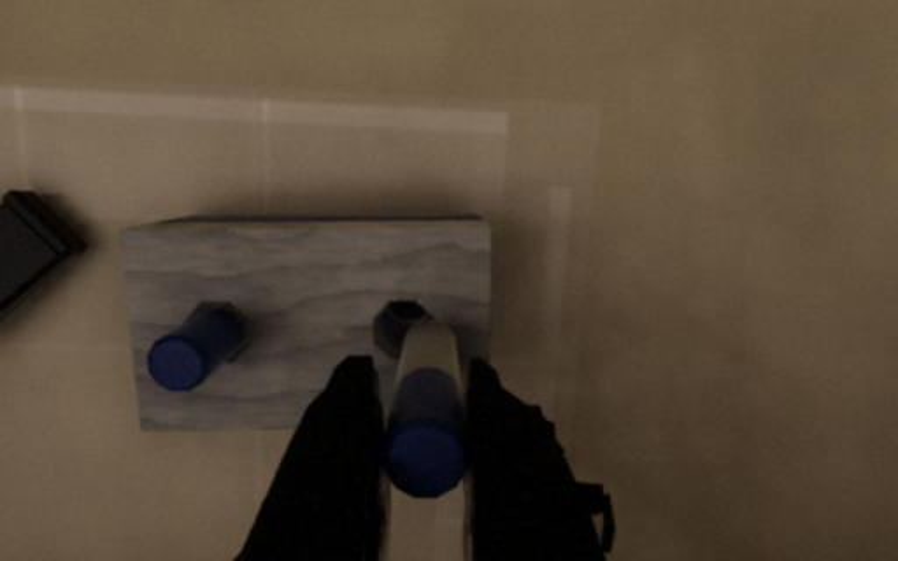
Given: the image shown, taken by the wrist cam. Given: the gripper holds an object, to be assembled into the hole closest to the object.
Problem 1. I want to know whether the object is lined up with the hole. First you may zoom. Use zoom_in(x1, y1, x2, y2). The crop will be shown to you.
zoom_in(320, 240, 510, 430)
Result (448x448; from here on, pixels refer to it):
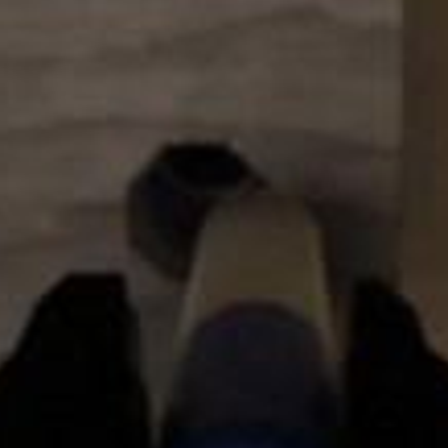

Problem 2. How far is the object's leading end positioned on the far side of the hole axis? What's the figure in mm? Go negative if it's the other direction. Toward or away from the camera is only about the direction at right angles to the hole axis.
2

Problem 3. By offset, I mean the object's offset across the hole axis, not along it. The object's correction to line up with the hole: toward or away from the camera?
Toward

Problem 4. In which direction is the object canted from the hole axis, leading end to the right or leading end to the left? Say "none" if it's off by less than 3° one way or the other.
none

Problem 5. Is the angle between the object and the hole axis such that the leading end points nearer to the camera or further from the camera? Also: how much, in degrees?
Further, 1°

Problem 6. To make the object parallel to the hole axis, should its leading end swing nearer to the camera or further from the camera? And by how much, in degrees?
Nearer, 1°

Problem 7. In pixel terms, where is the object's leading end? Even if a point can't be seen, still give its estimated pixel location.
x=259, y=244

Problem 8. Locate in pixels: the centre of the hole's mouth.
x=200, y=213

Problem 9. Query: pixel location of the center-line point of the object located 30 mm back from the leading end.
x=254, y=400

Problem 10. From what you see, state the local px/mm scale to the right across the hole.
13.6

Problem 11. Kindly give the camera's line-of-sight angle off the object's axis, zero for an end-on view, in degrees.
16°

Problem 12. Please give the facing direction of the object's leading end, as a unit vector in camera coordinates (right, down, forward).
[-0.02, -0.16, 0.99]

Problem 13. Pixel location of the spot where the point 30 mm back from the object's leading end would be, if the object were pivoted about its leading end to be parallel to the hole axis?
x=258, y=412

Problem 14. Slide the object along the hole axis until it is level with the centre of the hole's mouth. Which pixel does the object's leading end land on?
x=259, y=243

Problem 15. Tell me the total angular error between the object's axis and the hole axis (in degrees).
1°
